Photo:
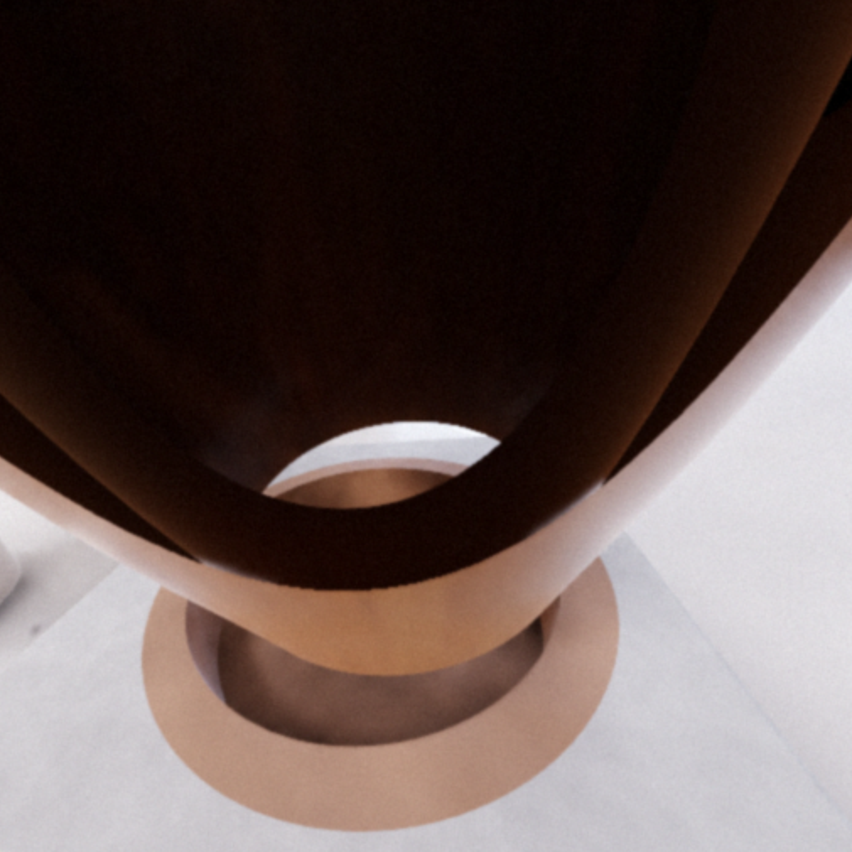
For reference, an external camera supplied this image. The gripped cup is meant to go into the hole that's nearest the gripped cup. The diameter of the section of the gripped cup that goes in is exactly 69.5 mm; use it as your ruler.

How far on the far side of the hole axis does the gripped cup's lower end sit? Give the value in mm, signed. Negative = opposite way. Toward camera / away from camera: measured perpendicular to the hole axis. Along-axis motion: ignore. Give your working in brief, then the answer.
Leading end at (383, 505), hole at (360, 546)
Gap along the axis ≈ 8.6 mm
Pushed straight in, it lands at (387, 537)
Its miss has a component of 5.5 px farther from the camera
Scale that way ≈ 2.96 px/mm
Offset = 5.5 / 2.96 = 1.9 mm
=> 1.9
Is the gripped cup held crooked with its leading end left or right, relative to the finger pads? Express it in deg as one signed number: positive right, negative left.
0
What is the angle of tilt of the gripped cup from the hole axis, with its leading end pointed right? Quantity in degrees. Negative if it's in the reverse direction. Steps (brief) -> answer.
Leading end at (383, 505)
50 mm back along its center line: (309, 143)
If it were straight, that would be at (344, 158)
The difference has a component of 34.0 px left
At about 9.34 px/mm, that's 34.0 / 9.34 = 3.6 mm
Its rear end leans asin(3.6 / 50) = 4° that way, so its leading end points right
=> 4
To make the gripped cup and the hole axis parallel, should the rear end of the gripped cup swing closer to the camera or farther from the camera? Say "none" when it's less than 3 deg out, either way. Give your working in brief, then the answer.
If it were straight, the gripped cup would be seen about 57° from end-on
It's seen about 45° from end-on
Its rear end leans 57 - 45 = 12° closer to the camera, so its leading end points farther from the camera
=> Farther
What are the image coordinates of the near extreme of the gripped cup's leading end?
(421, 676)
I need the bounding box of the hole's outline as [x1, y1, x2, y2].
[186, 468, 560, 745]
